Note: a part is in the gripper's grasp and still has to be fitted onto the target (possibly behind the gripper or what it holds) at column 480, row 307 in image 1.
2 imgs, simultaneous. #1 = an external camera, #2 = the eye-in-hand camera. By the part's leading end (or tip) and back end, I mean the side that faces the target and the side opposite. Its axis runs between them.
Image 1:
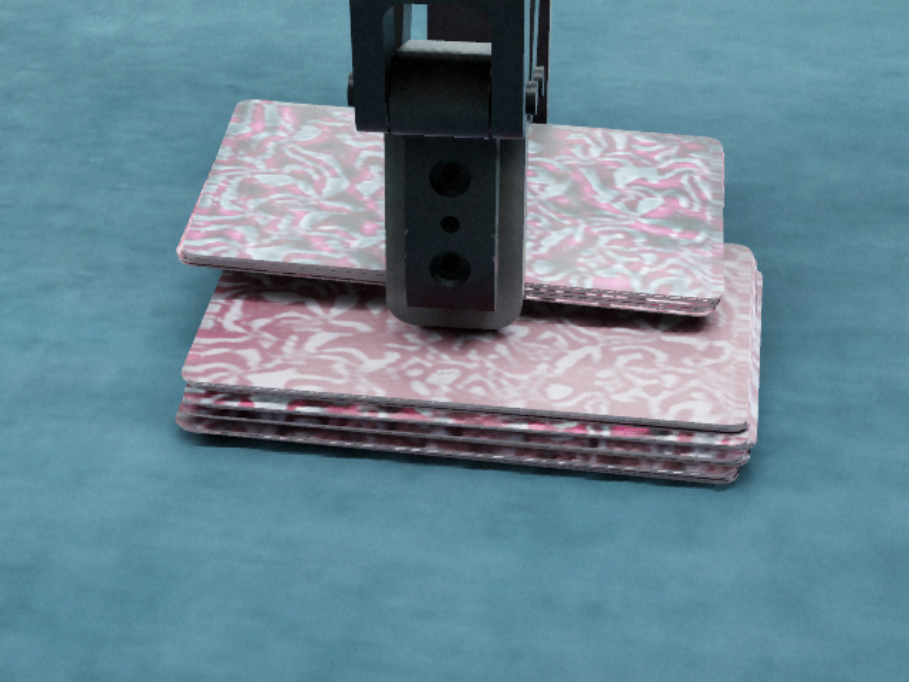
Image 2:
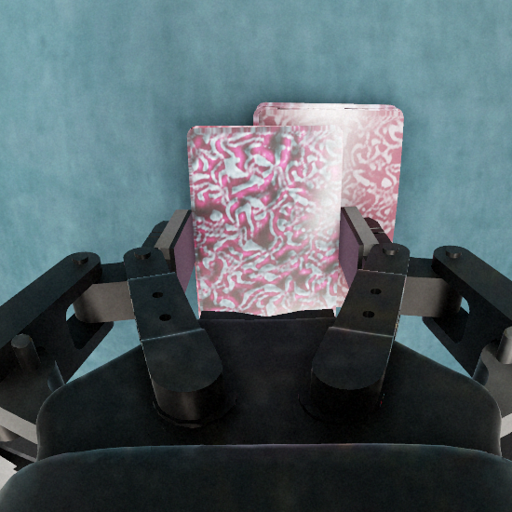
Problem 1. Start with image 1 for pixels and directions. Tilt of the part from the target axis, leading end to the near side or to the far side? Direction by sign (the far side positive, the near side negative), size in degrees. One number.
1

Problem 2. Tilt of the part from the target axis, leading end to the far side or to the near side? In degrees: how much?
far side, 1°

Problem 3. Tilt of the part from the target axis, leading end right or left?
left

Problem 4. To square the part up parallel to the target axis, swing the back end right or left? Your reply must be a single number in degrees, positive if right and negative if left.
-2

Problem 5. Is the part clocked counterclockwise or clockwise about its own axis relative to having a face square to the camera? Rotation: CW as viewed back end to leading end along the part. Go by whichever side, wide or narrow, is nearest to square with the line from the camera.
clockwise

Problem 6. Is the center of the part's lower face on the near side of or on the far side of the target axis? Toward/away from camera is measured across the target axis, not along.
far side

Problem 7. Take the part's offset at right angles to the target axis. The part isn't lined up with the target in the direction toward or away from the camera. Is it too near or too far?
Too far

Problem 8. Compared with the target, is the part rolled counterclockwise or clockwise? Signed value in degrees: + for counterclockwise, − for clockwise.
1

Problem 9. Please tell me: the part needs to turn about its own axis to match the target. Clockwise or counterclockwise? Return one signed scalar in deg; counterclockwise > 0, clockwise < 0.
-1
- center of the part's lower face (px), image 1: (461, 206)
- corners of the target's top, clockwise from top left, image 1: (248, 204), (756, 242), (751, 427), (174, 380)
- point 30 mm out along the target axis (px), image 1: (485, 146)
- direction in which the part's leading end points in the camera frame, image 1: [-0.05, 0.85, 0.53]
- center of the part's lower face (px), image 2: (266, 238)
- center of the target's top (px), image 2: (327, 218)
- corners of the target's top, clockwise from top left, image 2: (255, 107), (404, 109), (383, 304), (255, 308)
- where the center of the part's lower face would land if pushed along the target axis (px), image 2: (266, 232)
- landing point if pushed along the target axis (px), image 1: (460, 232)

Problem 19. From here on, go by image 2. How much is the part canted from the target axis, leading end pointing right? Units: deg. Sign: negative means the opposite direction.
-1
